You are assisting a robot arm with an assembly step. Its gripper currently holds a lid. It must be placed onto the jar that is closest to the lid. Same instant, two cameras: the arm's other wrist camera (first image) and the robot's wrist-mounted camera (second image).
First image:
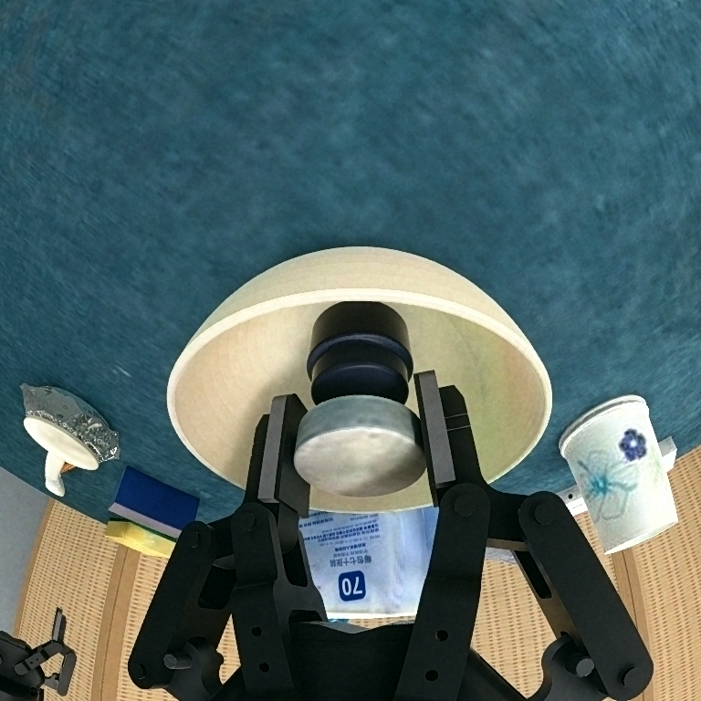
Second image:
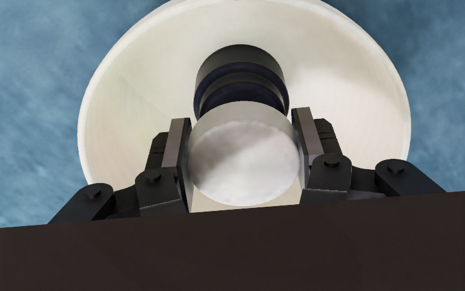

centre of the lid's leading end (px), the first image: (361, 436)
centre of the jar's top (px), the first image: (359, 399)
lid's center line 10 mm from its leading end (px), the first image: (360, 462)
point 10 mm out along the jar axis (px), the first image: (359, 423)
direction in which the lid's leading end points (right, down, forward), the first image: [0.04, -0.64, 0.77]
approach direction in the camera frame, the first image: [0.02, -0.70, 0.71]
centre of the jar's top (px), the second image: (242, 122)
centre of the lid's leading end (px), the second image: (242, 144)
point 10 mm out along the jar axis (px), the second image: (243, 136)
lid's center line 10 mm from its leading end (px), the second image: (243, 162)
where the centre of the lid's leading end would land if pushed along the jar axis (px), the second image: (241, 123)
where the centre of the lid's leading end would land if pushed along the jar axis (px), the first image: (361, 398)

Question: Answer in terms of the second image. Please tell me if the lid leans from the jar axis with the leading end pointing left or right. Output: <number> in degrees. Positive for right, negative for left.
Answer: 0.5

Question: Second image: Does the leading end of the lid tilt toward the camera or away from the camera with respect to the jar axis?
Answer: toward

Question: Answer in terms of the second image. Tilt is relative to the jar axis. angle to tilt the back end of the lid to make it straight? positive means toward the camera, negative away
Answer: +4.8°
